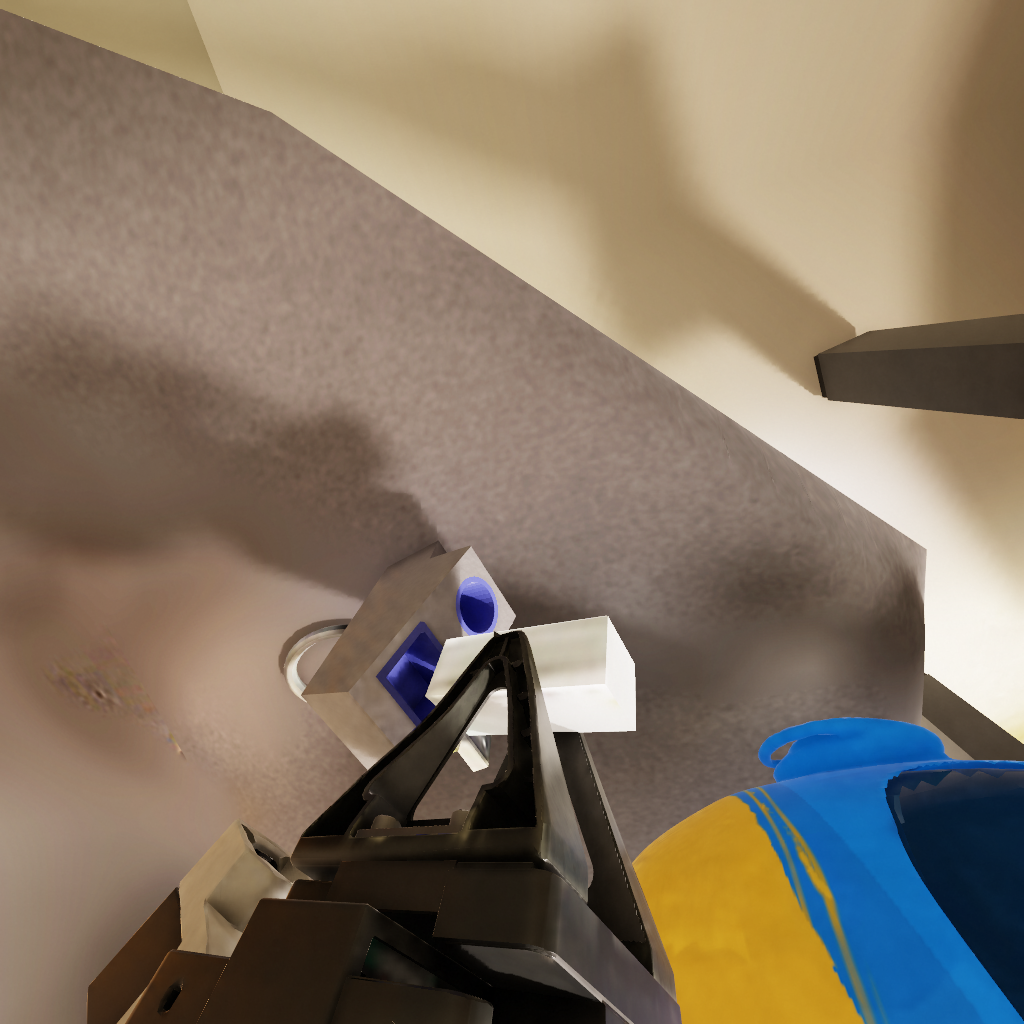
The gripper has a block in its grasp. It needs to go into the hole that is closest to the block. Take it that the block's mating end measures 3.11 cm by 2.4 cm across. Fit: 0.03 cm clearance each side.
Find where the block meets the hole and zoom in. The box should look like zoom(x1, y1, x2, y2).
zoom(280, 380, 700, 800)
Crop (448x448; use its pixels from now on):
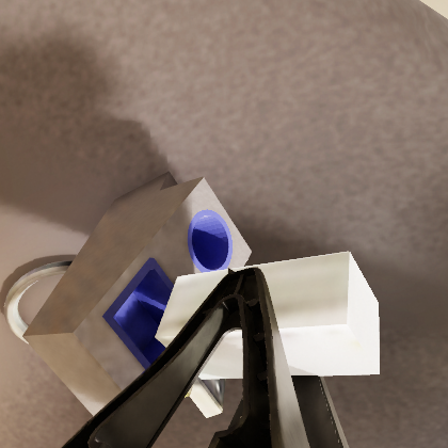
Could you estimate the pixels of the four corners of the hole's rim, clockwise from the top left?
(152, 266), (195, 324), (163, 379), (113, 317)
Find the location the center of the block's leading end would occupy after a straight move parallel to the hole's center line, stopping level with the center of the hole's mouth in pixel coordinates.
(167, 327)
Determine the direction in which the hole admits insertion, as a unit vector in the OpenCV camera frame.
[-0.78, 0.28, 0.56]
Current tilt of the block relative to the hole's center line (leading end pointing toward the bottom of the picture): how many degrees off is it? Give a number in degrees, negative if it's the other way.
0
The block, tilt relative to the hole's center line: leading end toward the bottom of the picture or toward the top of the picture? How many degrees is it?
0°
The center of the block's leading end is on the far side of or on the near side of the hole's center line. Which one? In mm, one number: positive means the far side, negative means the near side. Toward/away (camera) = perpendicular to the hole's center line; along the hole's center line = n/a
+4.7
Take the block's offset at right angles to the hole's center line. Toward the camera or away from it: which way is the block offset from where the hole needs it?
Away
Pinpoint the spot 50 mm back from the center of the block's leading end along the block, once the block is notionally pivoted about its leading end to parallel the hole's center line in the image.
(305, 318)
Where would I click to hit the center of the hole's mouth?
(157, 321)
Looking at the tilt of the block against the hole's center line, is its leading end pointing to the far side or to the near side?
near side
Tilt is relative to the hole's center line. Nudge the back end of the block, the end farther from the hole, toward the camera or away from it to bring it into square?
Toward the camera
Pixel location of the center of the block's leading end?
(189, 326)
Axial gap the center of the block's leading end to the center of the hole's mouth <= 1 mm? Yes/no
no
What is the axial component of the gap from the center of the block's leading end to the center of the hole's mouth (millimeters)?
12.3 mm
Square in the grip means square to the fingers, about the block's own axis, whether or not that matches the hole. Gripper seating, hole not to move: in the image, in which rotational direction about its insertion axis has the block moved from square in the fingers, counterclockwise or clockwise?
Counterclockwise
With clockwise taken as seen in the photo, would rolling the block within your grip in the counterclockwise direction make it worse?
Yes
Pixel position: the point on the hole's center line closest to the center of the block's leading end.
(180, 319)
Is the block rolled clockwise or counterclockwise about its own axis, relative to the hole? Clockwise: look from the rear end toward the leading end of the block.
counterclockwise
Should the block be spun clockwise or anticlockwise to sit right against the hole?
clockwise
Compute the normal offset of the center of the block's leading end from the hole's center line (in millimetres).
5.3 mm
